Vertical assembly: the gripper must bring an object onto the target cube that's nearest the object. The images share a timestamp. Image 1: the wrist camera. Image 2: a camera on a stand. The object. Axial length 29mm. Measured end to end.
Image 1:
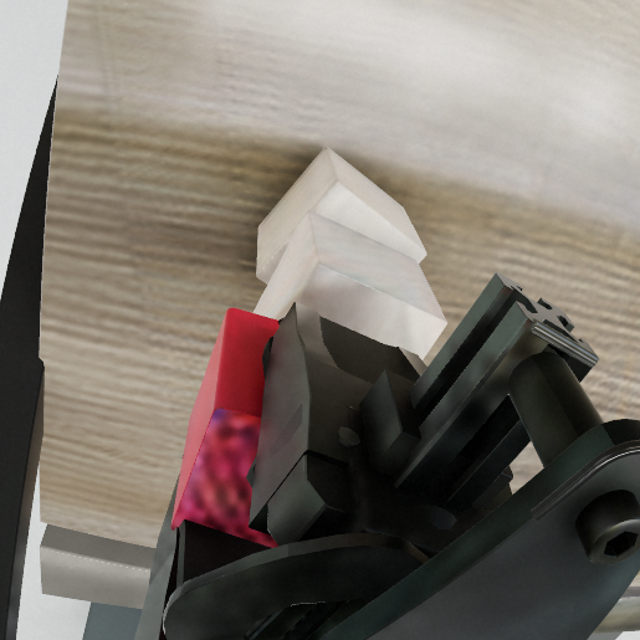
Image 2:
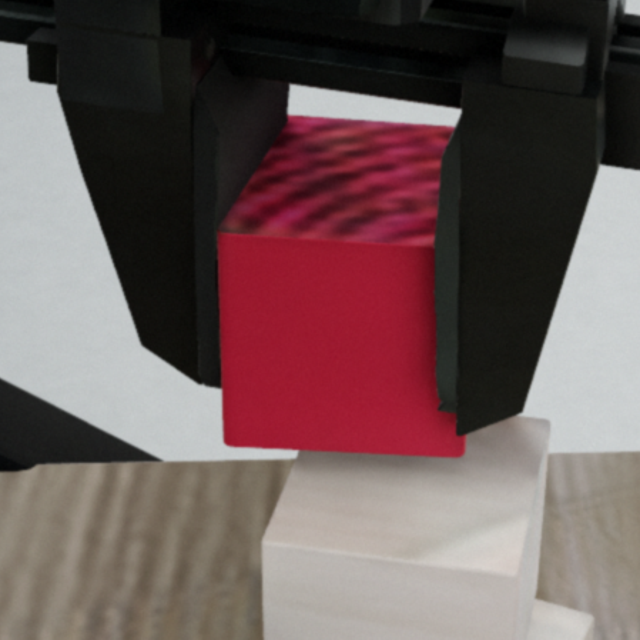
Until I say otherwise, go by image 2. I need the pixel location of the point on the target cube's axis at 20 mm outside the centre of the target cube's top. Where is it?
(419, 339)
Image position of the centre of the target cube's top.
(414, 474)
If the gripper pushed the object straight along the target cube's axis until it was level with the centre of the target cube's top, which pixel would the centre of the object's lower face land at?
(356, 410)
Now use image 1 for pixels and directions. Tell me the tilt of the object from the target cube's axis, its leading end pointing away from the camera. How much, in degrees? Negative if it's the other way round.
0
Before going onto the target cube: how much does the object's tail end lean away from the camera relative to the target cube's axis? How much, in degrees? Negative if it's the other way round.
0
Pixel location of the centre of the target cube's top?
(349, 355)
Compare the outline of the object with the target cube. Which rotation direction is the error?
Counterclockwise
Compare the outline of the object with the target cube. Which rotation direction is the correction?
Clockwise
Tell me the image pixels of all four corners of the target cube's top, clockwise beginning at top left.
(318, 264), (450, 324), (373, 432), (249, 385)
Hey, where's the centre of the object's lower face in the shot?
(278, 387)
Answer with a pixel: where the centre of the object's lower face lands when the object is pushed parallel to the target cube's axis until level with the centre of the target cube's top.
(277, 372)
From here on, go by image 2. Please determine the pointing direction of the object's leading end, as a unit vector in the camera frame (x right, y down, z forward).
[-0.11, 0.87, 0.49]
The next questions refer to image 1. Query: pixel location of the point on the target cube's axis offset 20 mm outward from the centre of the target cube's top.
(361, 420)
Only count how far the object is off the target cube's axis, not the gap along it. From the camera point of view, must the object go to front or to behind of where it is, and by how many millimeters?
To front, 2 mm
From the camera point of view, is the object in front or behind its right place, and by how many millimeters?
Behind, 2 mm
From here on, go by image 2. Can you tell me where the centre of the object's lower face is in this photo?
(357, 380)
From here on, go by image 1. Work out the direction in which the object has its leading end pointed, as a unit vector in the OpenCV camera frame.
[0.03, -0.50, 0.87]
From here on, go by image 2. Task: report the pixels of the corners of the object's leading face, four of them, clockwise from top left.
(259, 310), (476, 322), (464, 459), (221, 447)
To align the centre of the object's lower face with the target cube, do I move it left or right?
right
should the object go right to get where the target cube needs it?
yes
